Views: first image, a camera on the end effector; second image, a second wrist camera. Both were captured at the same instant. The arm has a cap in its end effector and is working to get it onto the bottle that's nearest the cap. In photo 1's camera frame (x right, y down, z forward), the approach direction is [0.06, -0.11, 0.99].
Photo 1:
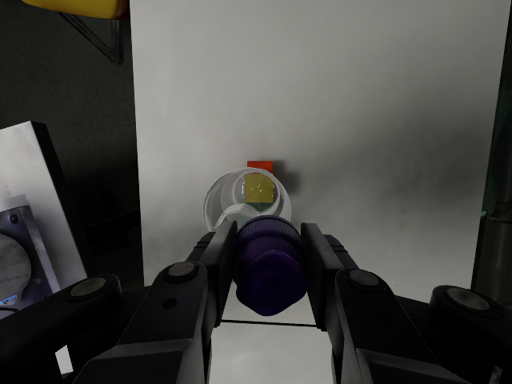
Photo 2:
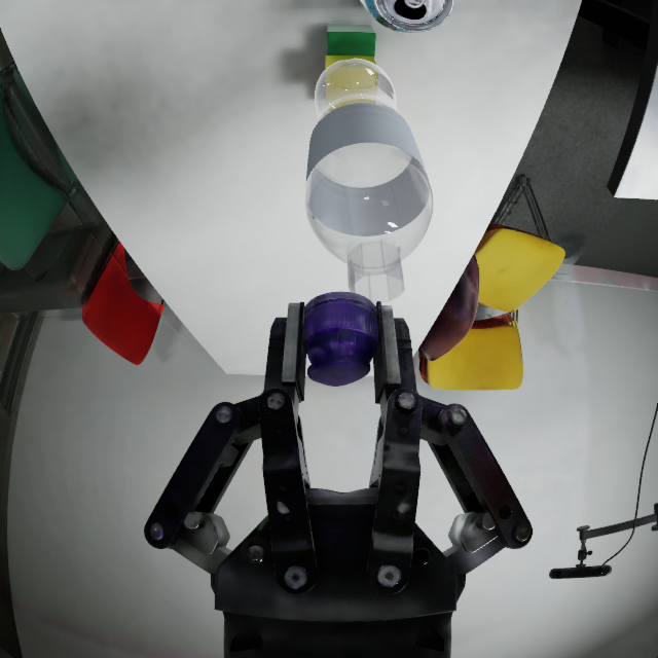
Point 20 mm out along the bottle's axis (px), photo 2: (380, 328)
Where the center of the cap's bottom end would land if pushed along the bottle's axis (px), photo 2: (339, 287)
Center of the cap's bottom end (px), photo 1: (268, 247)
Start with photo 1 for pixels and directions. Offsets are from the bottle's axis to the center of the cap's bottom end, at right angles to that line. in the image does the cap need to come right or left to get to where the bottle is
left
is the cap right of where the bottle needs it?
yes
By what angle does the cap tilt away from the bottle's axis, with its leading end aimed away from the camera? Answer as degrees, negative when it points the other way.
-5.6
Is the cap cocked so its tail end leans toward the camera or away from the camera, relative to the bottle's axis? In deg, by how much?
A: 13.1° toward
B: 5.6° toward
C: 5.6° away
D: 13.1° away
C
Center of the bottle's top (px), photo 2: (377, 289)
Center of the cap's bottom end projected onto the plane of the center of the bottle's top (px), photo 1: (268, 237)
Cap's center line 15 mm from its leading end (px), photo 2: (340, 345)
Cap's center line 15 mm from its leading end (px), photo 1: (268, 265)
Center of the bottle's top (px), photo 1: (236, 233)
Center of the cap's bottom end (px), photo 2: (340, 314)
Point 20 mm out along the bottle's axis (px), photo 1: (230, 248)
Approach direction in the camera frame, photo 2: [0.01, -0.90, 0.44]
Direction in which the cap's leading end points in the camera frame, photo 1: [0.05, -0.21, 0.98]
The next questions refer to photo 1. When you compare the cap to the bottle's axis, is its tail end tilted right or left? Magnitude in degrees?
1.6° right
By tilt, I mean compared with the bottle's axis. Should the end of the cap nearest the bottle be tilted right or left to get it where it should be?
right
